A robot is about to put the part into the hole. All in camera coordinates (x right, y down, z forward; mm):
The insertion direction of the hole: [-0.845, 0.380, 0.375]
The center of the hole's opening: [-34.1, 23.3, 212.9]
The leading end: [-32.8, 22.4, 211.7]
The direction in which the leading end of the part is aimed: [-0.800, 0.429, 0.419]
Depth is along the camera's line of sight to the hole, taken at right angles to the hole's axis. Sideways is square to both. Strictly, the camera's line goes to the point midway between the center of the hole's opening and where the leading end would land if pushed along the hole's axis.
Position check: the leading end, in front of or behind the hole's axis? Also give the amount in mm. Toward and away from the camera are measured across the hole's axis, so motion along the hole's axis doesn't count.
In front, 0.6 mm

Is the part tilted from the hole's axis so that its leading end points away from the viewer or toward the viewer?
Away

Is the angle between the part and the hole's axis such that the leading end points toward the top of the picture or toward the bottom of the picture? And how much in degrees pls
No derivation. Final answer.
Down, 4°
